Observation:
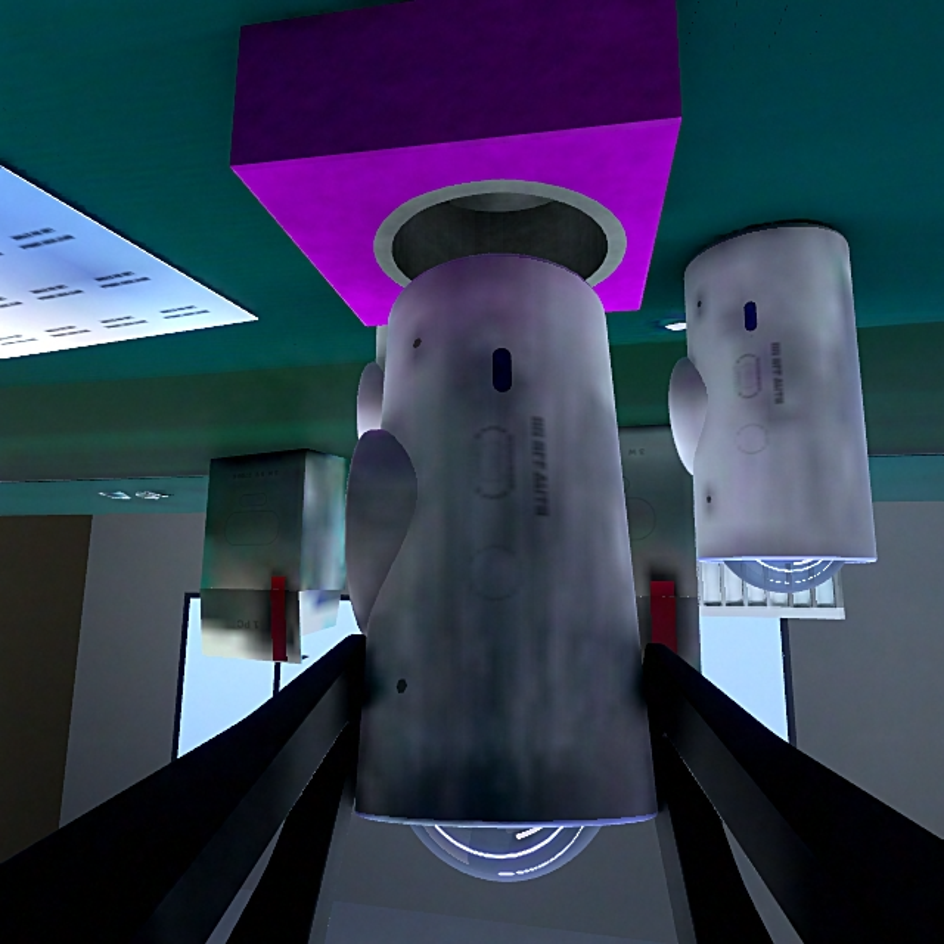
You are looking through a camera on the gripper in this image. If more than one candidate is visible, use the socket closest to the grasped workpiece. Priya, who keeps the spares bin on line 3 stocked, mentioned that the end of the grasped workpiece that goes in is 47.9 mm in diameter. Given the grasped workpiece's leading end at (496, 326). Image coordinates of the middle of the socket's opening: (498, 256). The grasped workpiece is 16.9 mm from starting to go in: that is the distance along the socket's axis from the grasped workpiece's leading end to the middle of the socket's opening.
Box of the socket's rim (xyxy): [392, 192, 608, 302]
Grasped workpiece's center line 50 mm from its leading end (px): (499, 540)
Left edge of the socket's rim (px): (392, 258)
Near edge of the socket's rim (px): (499, 192)
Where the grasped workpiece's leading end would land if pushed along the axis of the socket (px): (496, 256)
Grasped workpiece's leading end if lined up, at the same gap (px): (498, 327)
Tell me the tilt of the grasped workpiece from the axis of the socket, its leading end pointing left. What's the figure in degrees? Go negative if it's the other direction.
1
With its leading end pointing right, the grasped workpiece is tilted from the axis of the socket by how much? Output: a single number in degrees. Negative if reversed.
-1
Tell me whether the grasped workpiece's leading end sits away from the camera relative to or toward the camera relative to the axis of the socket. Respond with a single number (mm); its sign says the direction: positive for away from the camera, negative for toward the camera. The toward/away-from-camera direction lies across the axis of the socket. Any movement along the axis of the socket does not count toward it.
0
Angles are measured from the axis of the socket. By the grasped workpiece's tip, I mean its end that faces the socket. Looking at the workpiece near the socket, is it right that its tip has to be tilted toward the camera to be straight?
Yes
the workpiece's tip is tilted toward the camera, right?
no
